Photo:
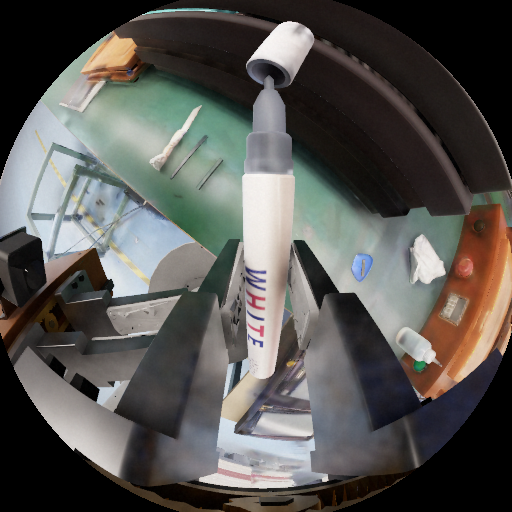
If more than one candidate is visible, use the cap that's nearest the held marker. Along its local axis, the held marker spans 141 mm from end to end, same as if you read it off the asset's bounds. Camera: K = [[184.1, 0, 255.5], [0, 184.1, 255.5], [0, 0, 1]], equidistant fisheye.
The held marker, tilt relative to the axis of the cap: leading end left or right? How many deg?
24° left
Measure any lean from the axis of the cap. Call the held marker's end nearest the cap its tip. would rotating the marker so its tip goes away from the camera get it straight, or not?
yes
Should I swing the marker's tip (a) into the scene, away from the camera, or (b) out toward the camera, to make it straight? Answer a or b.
a
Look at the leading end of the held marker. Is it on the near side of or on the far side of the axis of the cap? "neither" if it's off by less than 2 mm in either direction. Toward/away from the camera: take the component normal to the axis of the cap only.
neither
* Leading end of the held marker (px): (269, 75)
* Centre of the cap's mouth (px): (268, 74)
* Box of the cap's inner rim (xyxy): [251, 62, 285, 85]
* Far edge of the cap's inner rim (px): (263, 82)
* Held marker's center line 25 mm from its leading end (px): (269, 145)
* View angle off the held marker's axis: 61°
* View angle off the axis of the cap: 51°
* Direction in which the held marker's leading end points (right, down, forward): [0.00, -0.89, -0.45]
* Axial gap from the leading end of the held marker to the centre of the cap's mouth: 0.3 mm
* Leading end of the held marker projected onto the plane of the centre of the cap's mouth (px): (269, 75)
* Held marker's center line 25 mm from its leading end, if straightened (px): (235, 136)
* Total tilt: 25°
